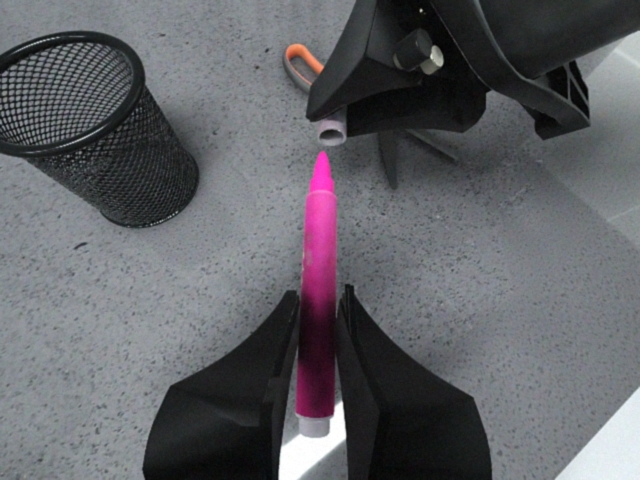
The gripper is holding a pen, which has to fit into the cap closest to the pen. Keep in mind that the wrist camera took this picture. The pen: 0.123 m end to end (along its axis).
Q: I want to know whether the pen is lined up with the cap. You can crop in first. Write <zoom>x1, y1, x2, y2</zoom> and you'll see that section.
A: <zoom>280, 120, 380, 220</zoom>
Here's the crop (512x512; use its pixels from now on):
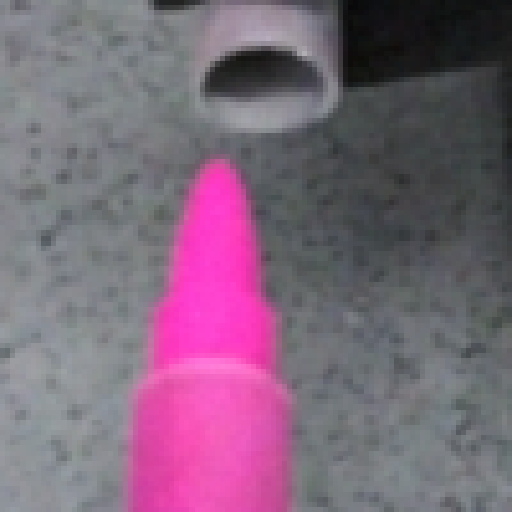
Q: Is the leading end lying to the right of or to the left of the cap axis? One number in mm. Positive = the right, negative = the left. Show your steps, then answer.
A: Leading end at (219, 163), cap at (263, 89)
Gap along the axis ≈ 9.5 mm
Pushed straight in, it lands at (221, 83)
Its miss has a component of 41.6 px to the left
Scale that way ≈ 9.97 px/mm
Offset = 41.6 / 9.97 = 4.2 mm
Final answer: -4.2
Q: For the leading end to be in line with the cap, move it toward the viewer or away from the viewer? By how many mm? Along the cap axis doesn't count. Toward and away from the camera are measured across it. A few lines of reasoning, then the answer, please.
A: Leading end at (219, 163), cap at (263, 89)
Gap along the axis ≈ 9.5 mm
Pushed straight in, it lands at (221, 83)
Its miss has a component of 5.6 px toward the viewer
Scale that way ≈ 6.53 px/mm
Offset = 5.6 / 6.53 = 0.9 mm
Final answer: away, 0.9 mm
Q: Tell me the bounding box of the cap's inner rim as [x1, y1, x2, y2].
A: [201, 47, 324, 128]
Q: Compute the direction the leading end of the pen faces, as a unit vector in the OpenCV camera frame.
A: [0.03, -0.95, 0.31]
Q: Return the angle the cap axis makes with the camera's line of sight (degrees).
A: 52°
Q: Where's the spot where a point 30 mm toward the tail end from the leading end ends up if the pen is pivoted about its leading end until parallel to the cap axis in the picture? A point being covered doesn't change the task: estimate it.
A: (211, 441)
